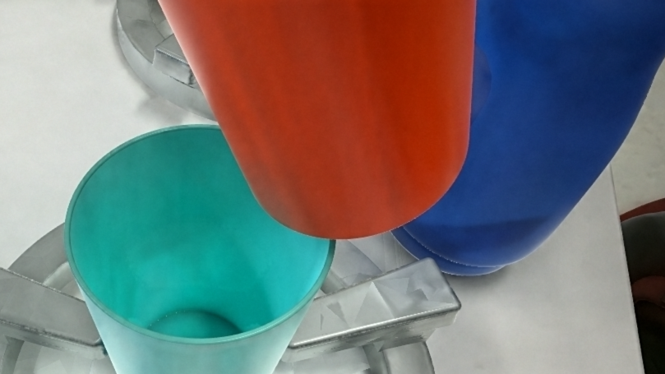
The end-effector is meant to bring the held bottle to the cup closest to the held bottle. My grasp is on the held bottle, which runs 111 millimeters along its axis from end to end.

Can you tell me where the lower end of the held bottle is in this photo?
x=350, y=146

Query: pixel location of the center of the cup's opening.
x=198, y=221

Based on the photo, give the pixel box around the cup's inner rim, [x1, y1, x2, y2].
[69, 127, 330, 337]

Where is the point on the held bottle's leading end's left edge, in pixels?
x=248, y=150

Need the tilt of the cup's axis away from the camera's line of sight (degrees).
37

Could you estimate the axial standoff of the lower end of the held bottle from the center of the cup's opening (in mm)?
11.8

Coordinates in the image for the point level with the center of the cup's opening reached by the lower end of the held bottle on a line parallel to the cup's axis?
x=334, y=193

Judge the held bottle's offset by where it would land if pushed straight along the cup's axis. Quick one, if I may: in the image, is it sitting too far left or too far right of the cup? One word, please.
right

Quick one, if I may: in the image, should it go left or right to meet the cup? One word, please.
left

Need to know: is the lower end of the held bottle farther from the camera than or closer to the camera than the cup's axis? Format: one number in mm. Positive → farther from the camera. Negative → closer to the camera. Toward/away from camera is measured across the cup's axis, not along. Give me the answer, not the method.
11.5

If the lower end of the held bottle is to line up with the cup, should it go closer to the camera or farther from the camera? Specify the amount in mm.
11.5 mm closer

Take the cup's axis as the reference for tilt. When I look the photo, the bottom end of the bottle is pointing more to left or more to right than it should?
right

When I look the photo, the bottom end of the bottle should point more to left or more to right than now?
left

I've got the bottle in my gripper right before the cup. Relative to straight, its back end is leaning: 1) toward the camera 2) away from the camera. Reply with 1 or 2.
1

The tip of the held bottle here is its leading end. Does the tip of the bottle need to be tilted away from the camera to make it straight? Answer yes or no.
no

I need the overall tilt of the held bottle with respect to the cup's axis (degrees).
21
